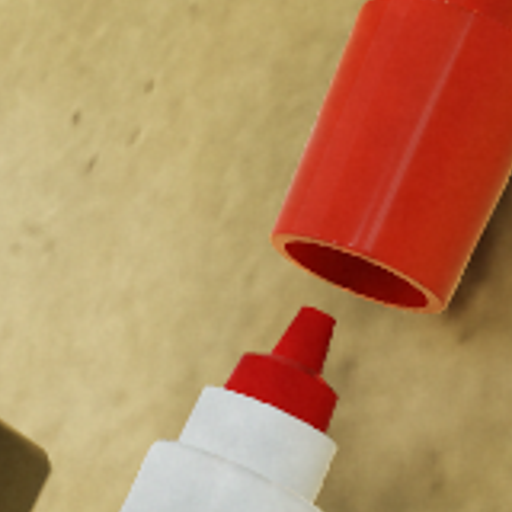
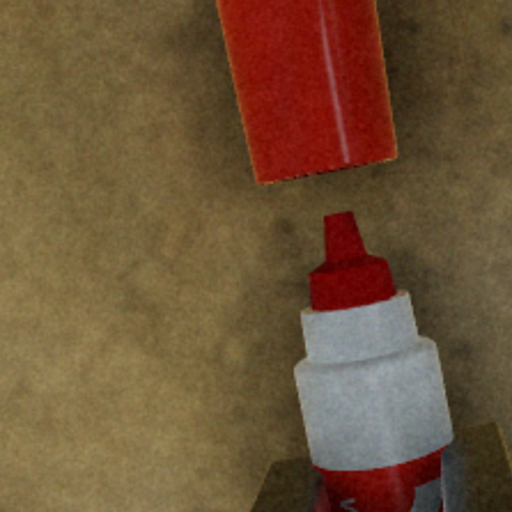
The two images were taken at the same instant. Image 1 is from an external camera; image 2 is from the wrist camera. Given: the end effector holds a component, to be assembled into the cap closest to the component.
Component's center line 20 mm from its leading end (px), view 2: [370, 387]
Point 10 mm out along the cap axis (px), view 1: [310, 378]
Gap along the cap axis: 4.8 mm
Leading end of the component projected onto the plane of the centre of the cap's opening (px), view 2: [329, 170]
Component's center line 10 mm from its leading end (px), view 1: [270, 417]
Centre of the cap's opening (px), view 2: [327, 171]
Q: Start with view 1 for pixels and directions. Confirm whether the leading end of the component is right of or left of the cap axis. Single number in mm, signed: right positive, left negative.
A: -1.5
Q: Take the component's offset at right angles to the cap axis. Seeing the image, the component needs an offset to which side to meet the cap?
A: The right
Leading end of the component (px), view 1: [318, 313]
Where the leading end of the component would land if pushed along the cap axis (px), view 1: [341, 263]
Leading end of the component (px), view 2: [338, 213]
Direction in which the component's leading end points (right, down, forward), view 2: [-0.17, -0.98, -0.09]
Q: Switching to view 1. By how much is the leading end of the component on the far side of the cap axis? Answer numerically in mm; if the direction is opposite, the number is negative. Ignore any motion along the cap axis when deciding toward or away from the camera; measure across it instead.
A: -1.7
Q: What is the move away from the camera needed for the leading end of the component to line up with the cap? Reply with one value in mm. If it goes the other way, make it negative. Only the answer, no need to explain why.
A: 1.7
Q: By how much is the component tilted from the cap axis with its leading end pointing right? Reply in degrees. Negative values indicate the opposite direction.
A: 1.2
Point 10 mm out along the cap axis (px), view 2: [344, 257]
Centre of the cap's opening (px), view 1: [355, 274]
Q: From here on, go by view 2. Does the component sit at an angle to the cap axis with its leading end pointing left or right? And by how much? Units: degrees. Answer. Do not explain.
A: 0.7 degrees right
